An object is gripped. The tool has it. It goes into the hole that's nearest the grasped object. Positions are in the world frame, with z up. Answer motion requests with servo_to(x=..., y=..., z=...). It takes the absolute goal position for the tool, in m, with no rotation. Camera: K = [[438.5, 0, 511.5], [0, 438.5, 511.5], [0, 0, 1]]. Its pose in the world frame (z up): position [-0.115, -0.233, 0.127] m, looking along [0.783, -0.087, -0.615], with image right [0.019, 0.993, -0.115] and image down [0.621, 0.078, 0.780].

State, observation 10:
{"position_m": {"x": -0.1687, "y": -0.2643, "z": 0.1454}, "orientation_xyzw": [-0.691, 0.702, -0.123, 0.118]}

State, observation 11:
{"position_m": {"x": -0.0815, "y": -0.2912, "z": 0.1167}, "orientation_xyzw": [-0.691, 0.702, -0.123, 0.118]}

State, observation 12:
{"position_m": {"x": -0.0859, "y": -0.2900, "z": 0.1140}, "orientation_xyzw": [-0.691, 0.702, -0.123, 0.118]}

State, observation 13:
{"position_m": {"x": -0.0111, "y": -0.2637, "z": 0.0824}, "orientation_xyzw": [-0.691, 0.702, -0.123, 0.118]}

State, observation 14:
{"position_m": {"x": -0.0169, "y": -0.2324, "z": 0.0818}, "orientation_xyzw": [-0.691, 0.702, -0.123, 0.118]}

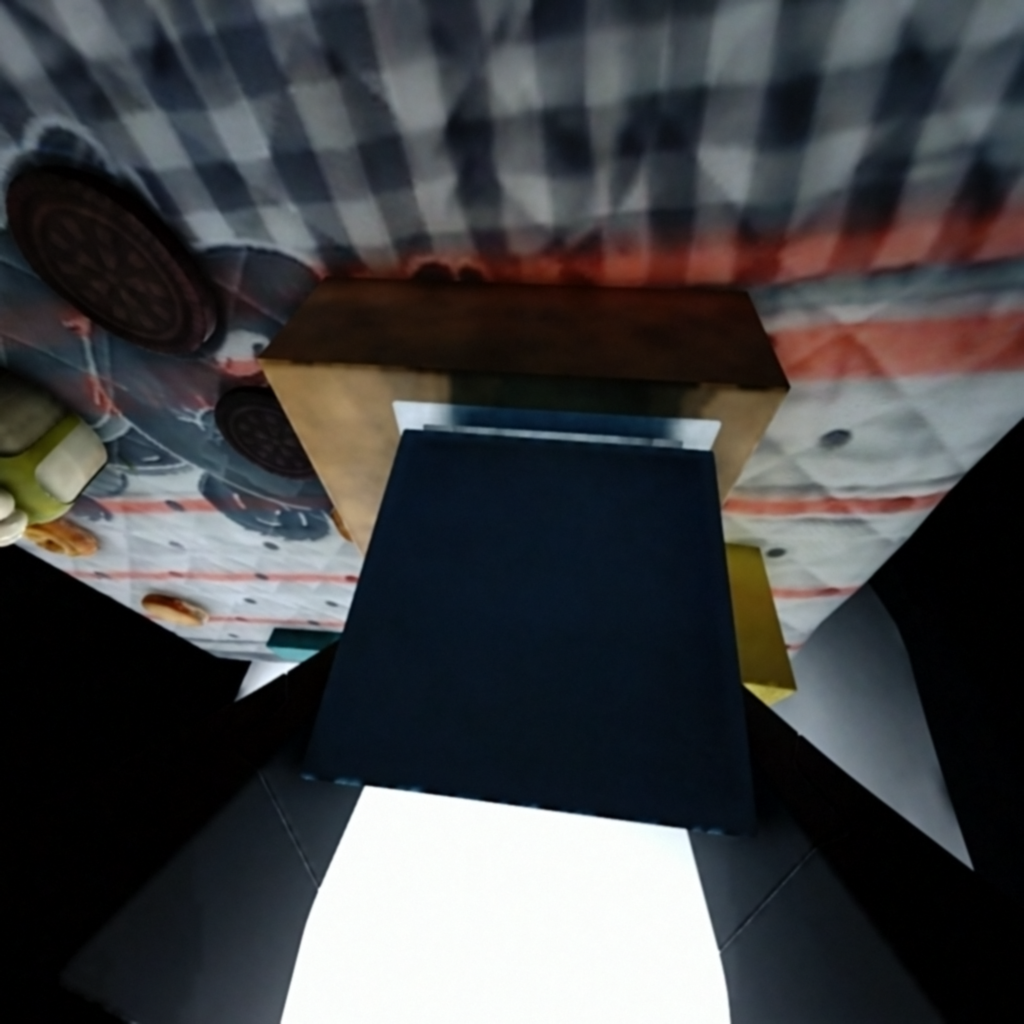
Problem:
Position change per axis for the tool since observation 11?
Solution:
{"x": 0.0646, "y": 0.0588, "z": -0.0349}
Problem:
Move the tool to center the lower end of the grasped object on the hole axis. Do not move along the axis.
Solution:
servo_to(x=-0.0050, y=-0.2334, z=0.0818)
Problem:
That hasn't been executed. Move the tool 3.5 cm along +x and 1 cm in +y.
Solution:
servo_to(x=0.0181, y=-0.2224, z=0.0818)
